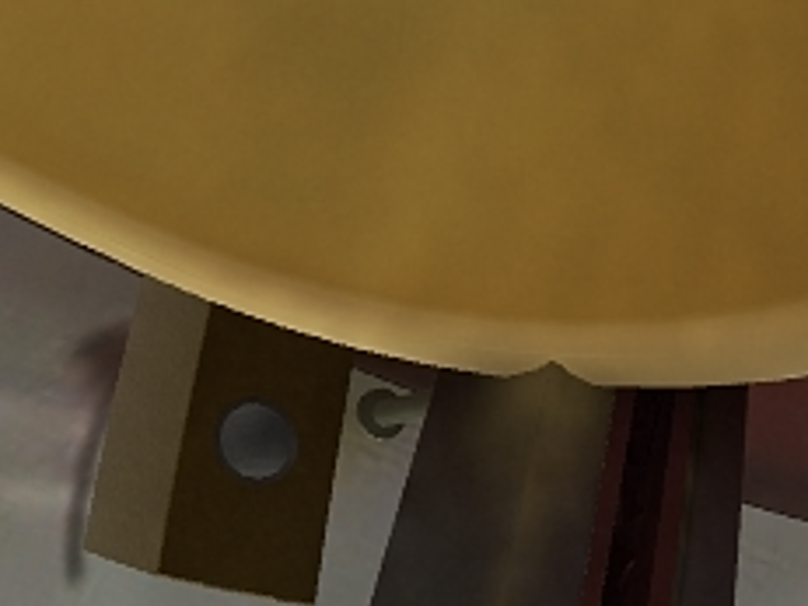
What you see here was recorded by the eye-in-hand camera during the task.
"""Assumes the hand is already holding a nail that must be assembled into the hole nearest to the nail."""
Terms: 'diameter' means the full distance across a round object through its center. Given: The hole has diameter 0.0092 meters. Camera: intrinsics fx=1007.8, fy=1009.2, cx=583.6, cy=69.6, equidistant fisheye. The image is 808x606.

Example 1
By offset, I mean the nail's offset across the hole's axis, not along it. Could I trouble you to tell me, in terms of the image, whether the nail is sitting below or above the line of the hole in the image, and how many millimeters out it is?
Above, 0.7 mm
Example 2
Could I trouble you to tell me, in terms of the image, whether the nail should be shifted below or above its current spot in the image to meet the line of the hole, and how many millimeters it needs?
Below, 0.7 mm
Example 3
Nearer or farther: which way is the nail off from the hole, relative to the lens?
Farther
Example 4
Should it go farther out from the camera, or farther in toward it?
Farther in toward the camera, 9.6 mm.
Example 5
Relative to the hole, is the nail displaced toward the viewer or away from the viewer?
Away from the viewer
